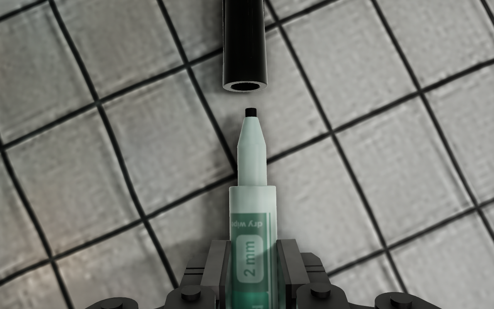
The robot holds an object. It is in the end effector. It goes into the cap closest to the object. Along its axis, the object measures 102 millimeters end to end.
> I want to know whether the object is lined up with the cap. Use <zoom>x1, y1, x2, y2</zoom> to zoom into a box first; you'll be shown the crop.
<zoom>170, 40, 310, 180</zoom>
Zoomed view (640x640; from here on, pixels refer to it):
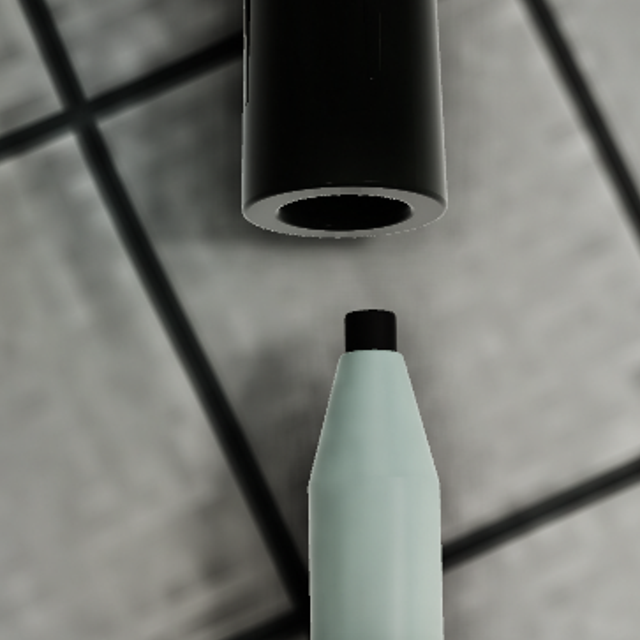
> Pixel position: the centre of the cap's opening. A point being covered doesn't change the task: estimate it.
(344, 213)
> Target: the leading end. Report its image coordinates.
(370, 314)
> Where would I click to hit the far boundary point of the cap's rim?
(345, 229)
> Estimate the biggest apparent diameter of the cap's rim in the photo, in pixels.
132 px
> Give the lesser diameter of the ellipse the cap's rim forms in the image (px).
34 px
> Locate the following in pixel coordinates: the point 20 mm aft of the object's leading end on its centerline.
(375, 574)
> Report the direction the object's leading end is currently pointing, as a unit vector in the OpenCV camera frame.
[-0.02, -0.99, 0.11]
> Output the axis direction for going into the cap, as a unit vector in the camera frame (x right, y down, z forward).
[-0.02, -0.99, 0.11]
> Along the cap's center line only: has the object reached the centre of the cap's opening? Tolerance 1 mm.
No
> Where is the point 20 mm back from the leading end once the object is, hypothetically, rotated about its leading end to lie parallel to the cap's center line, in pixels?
(375, 574)
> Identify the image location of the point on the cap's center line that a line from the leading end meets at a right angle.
(346, 315)
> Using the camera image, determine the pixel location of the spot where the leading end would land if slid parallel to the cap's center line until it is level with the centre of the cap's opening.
(368, 213)
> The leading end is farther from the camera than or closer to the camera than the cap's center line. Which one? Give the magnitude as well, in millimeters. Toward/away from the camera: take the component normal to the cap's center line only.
Farther, 0.1 mm
